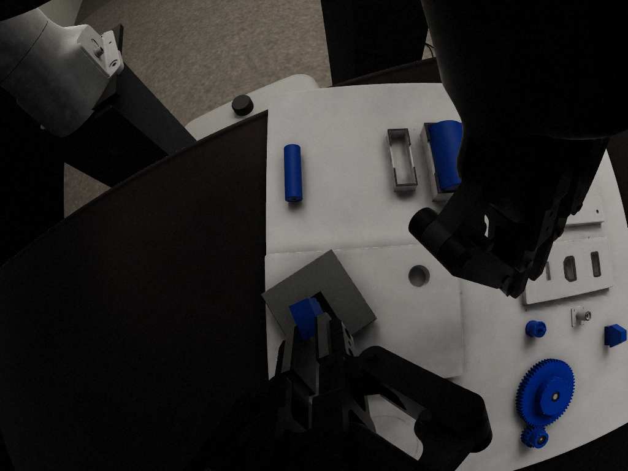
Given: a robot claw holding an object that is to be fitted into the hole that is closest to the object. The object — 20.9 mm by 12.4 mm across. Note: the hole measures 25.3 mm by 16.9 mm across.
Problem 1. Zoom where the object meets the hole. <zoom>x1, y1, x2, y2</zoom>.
<zoom>280, 280, 380, 380</zoom>
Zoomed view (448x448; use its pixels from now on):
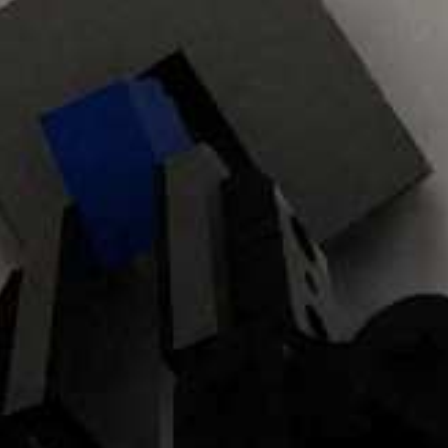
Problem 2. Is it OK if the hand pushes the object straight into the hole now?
Not yet. Tilt the object's back end 9.3 degrees to the right, pivoting on its leading end. Roll it 9.0 degrees anticlockwise, as seen from its back end. Then slide it straight in.
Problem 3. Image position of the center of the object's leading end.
(169, 162)
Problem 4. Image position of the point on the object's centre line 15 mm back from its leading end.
(137, 169)
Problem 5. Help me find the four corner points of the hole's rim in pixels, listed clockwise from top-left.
(87, 107), (180, 48), (270, 188), (175, 247)
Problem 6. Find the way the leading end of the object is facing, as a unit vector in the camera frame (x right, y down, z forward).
[0.29, 0.19, 0.94]
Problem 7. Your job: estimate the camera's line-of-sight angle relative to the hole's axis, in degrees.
6.6
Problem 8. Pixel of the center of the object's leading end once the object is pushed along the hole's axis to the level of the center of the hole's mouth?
(179, 158)
